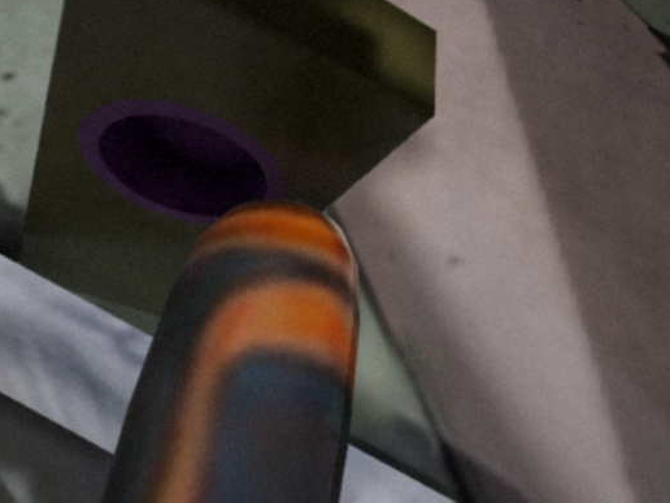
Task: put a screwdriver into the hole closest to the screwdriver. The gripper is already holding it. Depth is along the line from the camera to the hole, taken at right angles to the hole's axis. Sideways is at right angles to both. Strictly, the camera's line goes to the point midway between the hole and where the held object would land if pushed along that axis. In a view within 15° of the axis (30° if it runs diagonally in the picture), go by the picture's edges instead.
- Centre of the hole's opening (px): (184, 171)
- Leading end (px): (287, 219)
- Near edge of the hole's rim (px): (193, 121)
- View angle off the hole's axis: 59°
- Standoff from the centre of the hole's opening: 4.4 mm
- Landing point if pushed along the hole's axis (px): (292, 197)

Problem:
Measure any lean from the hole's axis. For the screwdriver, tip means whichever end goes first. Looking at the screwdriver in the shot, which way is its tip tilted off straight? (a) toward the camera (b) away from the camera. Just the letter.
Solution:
b

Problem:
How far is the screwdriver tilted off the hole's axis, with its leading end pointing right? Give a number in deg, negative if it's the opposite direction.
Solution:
0

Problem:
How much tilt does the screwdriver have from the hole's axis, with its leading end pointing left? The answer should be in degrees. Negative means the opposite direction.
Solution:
0

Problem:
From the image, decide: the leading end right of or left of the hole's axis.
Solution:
Right

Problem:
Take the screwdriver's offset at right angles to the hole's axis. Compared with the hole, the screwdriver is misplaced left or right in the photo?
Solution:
Right
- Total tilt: 5°
